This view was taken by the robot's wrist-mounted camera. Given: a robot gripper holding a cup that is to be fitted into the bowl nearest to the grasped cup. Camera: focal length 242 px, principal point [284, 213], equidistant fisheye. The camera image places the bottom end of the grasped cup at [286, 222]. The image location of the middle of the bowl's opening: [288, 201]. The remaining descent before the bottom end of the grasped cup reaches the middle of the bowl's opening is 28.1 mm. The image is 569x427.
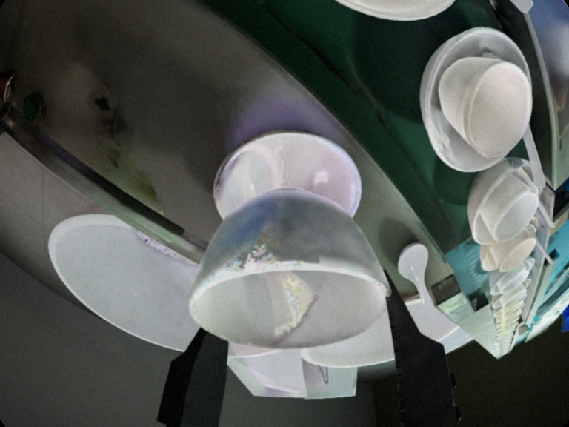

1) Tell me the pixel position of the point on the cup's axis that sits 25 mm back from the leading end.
[288, 265]
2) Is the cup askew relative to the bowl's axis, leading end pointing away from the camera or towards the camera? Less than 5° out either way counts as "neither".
neither
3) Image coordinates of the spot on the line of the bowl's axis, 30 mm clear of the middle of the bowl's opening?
[289, 238]
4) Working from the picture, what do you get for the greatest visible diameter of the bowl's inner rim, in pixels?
141 px
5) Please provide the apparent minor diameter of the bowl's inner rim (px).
113 px
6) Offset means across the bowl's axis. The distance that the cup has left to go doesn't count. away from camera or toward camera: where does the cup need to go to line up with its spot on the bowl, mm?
away from camera, 9 mm
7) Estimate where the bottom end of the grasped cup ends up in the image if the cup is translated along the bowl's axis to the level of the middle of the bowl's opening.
[285, 188]
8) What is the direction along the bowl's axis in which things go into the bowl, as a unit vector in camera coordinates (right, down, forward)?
[-0.02, -0.65, 0.76]
